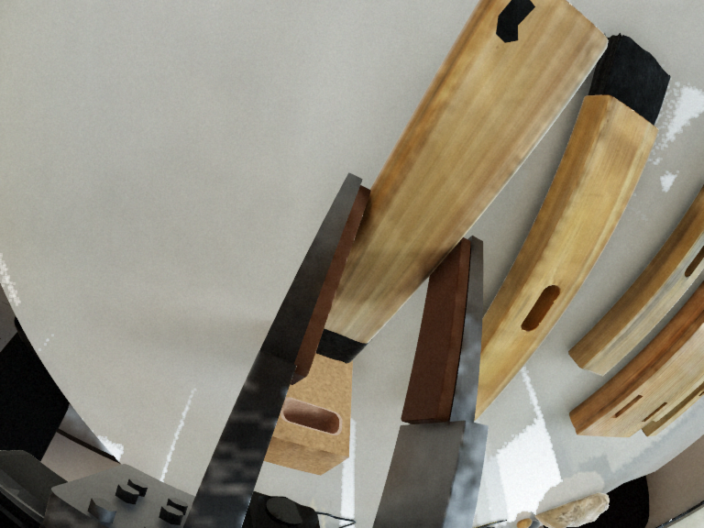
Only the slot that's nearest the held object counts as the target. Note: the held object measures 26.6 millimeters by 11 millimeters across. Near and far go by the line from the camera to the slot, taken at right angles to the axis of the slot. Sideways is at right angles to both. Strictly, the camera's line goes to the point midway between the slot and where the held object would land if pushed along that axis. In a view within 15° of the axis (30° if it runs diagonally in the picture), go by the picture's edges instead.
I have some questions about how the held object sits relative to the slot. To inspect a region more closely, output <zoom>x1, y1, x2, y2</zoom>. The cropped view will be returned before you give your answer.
<zoom>130, 70, 560, 500</zoom>
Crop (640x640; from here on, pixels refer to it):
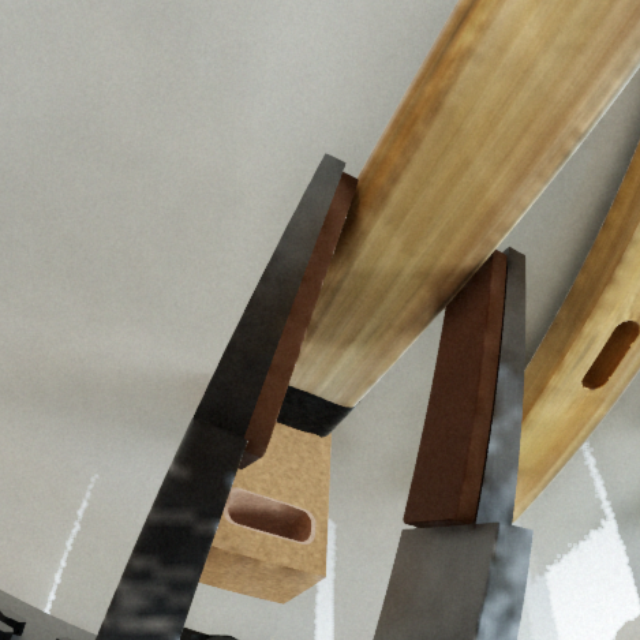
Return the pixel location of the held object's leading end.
(286, 409)
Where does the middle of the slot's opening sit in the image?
(271, 516)
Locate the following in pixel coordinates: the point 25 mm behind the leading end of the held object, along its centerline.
(321, 361)
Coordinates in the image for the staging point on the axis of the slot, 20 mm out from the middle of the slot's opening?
(298, 488)
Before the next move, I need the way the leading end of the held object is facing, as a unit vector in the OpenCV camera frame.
[-0.39, 0.63, 0.67]
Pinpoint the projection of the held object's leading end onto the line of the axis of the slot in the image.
(323, 461)
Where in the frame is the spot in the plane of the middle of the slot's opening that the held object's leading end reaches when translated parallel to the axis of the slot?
(241, 471)
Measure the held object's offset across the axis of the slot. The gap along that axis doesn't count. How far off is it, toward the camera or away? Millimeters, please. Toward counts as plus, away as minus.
-6.3 mm
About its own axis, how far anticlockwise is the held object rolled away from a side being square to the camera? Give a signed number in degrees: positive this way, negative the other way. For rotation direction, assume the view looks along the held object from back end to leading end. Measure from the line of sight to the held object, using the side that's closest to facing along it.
18
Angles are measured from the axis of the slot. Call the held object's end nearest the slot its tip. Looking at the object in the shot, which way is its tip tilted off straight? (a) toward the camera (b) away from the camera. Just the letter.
b
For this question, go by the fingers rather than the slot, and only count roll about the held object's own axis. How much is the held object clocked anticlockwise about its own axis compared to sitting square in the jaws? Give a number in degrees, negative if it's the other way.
1
